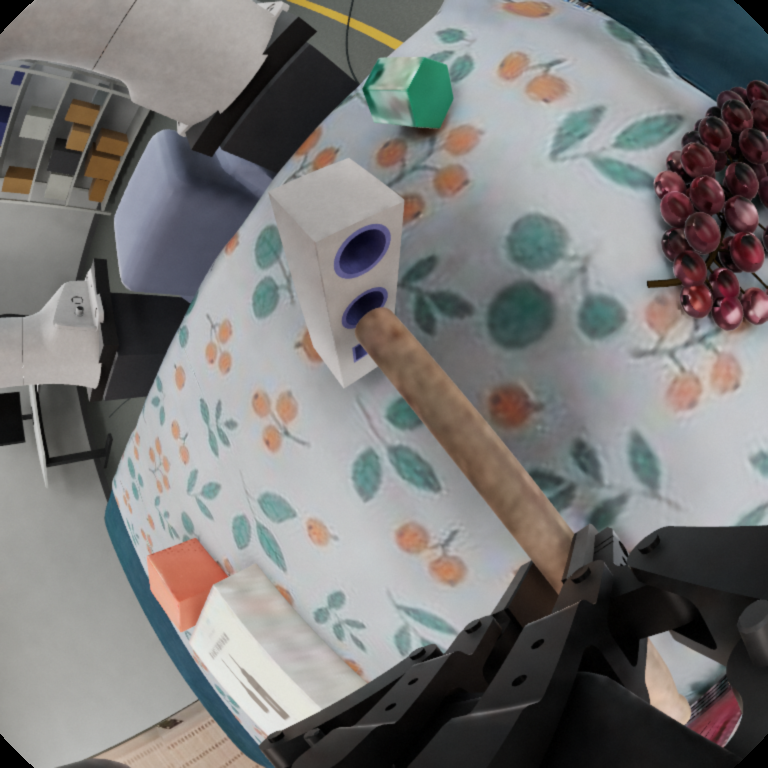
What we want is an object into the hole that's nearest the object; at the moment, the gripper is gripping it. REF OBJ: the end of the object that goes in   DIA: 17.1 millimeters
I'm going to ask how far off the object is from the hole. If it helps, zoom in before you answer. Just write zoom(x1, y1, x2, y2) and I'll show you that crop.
zoom(290, 250, 480, 440)
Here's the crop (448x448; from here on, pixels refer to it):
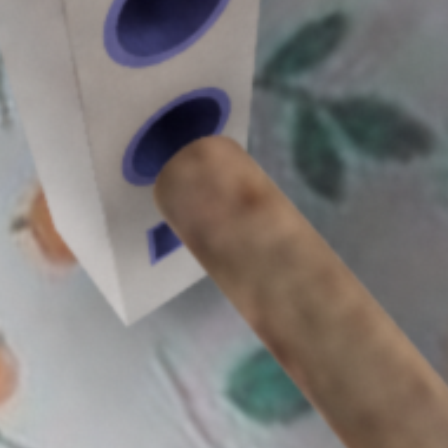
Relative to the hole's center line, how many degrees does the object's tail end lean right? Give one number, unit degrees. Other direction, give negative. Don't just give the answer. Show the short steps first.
Leading end at x=183, y=160
50 mm back along its center line: x=382, y=399
If it were straight, that would be at x=383, y=398
The difference has a component of 0.5 px left
At about 6.85 px/mm, that's 0.5 / 6.85 = 0.1 mm
Its tail end leans asin(0.1 / 50) = 0° that way
=> 0
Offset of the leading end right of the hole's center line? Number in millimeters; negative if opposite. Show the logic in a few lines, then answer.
Leading end at x=183, y=160, hole at x=177, y=138
Gap along the axis ≈ 4.9 mm
Pushed straight in, it lands at x=166, y=140
Its miss has a component of 9.5 px left
Scale that way ≈ 6.01 px/mm
Offset = 9.5 / 6.01 = 1.6 mm
=> -1.6
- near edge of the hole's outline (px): x=159, y=117
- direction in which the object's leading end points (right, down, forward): [-0.59, -0.75, 0.29]
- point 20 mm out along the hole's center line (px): x=249, y=222
